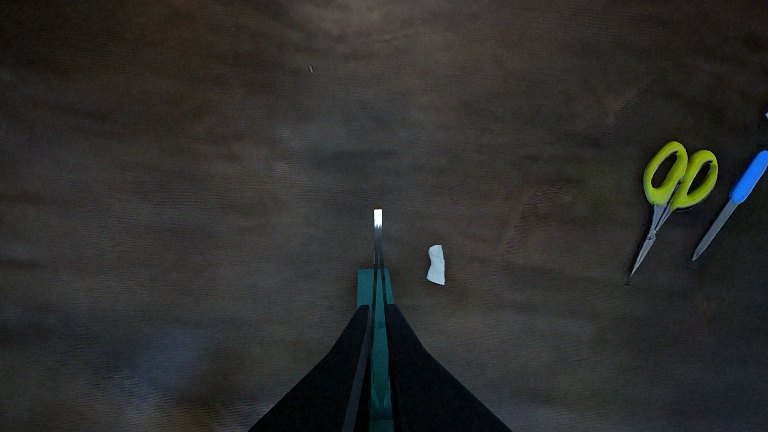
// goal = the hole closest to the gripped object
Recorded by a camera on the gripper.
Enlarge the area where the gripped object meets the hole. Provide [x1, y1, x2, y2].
[330, 282, 480, 432]
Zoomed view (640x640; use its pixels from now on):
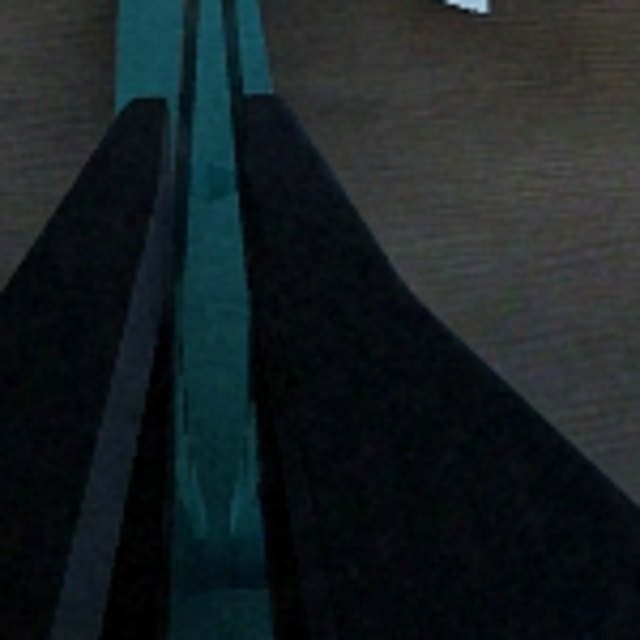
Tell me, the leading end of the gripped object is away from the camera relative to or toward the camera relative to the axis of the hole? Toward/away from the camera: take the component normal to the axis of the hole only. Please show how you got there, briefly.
Leading end at (218, 524), hole at (237, 547)
Gap along the axis ≈ 7.5 mm
Pushed straight in, it lands at (219, 587)
Its miss has a component of 39.4 px toward the camera
Scale that way ≈ 9.55 px/mm
Offset = 39.4 / 9.55 = 4.1 mm
Final answer: Toward
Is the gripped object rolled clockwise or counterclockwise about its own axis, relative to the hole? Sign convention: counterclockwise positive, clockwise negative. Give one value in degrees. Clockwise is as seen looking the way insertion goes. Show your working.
Across its leading end, its midline runs from (192, 525) to (245, 523)
Matched to the hole, that would run from (192, 526) to (244, 522)
So it's rolled about 2° clockwise
Final answer: -2
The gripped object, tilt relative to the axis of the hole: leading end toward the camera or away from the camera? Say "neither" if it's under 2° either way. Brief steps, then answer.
If it were straight, the gripped object would be seen about 42° from end-on
It's seen about 35° from end-on
Its tail end leans 42 - 35 = 7° toward the camera, so its leading end points away from the camera
Final answer: Away
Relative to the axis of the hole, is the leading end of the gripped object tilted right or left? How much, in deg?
0°
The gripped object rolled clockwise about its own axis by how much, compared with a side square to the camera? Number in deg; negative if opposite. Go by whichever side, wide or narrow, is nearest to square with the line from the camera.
-1
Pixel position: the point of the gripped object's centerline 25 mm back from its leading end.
(214, 321)
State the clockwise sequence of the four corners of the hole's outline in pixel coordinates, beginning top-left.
(181, 512), (286, 506), (295, 585), (184, 592)
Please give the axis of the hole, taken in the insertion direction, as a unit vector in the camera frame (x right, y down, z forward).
[0.00, 0.95, 0.31]
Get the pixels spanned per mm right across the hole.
10.6
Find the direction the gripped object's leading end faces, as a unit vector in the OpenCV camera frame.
[0.01, 0.91, 0.42]
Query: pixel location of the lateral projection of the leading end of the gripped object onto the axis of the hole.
(236, 486)
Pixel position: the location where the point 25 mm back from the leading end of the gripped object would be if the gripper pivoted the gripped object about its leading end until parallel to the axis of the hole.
(216, 294)
